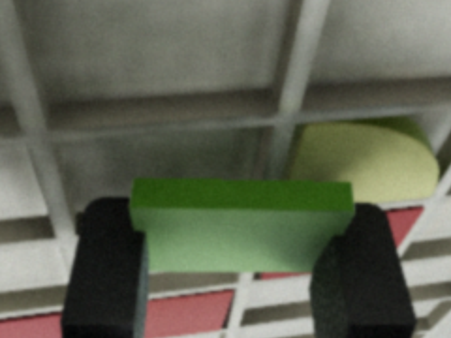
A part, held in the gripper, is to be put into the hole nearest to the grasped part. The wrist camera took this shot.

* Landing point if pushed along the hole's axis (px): (232, 176)
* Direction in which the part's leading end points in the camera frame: [-0.02, -0.83, 0.56]
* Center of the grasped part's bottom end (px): (238, 217)

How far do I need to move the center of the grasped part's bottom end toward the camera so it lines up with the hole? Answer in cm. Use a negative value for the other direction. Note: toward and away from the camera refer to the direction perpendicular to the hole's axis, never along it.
0.0

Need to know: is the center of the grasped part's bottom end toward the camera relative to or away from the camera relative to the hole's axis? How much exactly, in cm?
0.0 cm

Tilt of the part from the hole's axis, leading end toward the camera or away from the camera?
Toward

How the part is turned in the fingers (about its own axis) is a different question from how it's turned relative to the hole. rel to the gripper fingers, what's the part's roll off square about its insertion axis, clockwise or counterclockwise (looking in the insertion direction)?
counterclockwise

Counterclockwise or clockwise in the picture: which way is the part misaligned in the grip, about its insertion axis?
counterclockwise
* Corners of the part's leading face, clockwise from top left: (131, 177), (353, 182), (319, 248), (145, 246)

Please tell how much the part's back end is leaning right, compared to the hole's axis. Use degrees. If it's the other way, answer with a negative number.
-8
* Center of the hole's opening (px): (166, 185)
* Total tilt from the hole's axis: 10°
